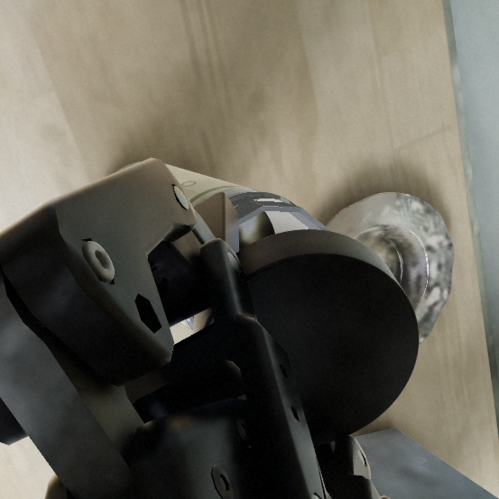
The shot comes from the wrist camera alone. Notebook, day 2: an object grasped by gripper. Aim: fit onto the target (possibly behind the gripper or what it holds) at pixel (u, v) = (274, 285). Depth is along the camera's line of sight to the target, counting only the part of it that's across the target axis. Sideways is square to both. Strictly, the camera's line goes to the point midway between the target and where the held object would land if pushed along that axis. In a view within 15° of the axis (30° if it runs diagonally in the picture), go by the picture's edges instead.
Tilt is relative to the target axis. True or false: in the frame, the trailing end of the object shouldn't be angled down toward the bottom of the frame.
True
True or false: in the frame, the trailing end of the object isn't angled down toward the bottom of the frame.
False
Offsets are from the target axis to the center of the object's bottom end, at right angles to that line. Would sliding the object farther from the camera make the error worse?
No
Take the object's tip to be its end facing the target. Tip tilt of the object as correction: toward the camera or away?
As correction, the tip should be tilted 11° toward the camera.
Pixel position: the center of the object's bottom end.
(298, 329)
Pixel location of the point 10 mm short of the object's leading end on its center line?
(306, 350)
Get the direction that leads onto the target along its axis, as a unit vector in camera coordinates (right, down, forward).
[-0.44, -0.34, 0.83]
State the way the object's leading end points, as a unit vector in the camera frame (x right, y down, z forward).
[-0.11, -0.54, 0.83]
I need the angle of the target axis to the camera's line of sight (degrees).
32°
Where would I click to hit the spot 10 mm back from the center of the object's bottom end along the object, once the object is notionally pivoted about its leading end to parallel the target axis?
(320, 342)
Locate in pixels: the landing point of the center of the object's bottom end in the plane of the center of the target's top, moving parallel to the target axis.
(246, 298)
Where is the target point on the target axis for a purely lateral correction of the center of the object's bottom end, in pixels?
(329, 314)
